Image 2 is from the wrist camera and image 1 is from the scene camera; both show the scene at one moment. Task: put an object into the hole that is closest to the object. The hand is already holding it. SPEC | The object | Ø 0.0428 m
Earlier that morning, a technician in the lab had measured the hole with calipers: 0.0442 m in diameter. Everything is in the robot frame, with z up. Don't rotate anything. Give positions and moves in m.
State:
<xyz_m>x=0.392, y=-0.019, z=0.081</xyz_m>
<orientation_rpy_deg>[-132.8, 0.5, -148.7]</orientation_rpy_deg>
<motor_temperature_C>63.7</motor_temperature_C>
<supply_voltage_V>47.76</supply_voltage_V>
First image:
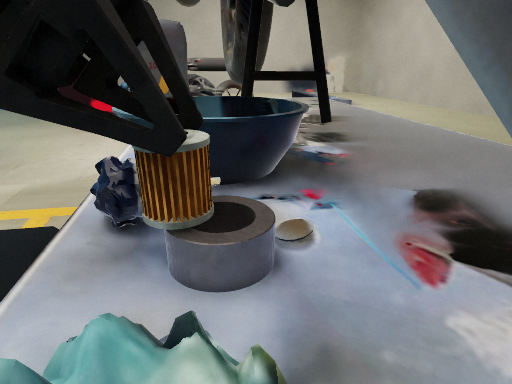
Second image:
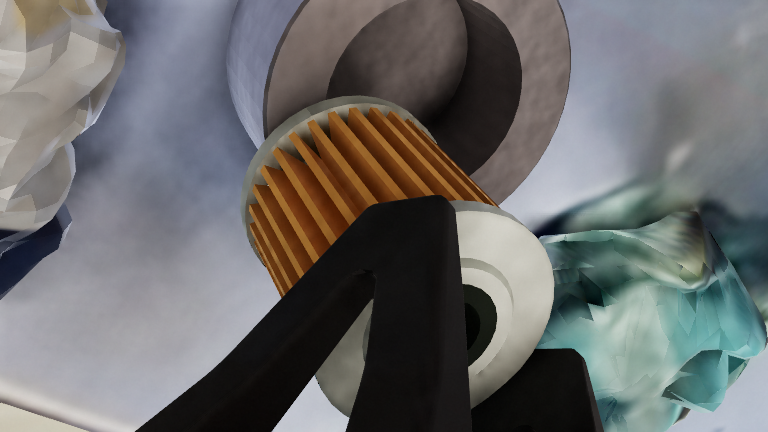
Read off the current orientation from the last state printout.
[-132.8, 0.5, -148.7]
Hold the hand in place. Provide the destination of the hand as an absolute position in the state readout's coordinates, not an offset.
x=0.392, y=-0.019, z=0.081
